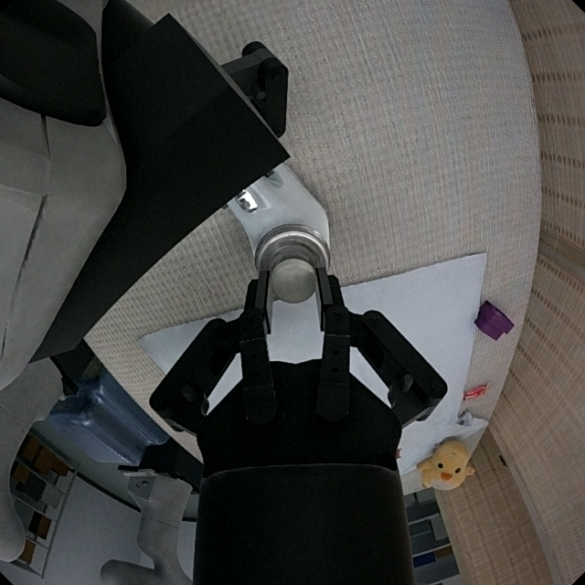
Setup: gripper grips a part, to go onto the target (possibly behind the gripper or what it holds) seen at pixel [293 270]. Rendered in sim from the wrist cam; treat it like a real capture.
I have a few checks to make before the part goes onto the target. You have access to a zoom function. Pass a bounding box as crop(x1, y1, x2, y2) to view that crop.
crop(250, 240, 350, 340)
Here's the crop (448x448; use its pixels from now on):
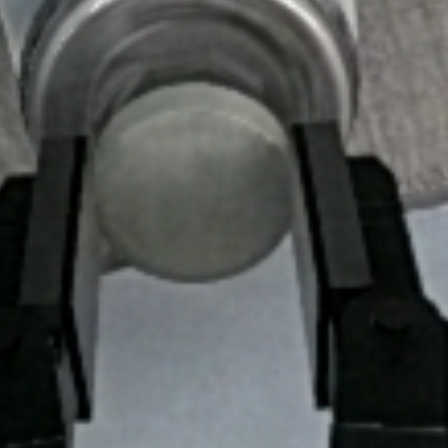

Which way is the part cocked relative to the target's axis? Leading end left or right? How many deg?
1.6° right

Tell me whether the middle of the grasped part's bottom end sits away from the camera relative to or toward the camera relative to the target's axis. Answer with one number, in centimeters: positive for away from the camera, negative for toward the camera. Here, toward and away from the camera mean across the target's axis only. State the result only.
+0.4

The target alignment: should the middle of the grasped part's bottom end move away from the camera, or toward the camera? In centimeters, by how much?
0.4 cm toward

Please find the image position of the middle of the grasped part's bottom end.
(193, 172)

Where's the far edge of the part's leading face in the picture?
(199, 253)

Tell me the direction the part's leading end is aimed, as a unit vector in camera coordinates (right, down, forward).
[-0.01, -0.57, 0.82]

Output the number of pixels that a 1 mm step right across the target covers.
6.6

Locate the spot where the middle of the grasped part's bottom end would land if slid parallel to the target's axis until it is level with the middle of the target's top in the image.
(192, 155)
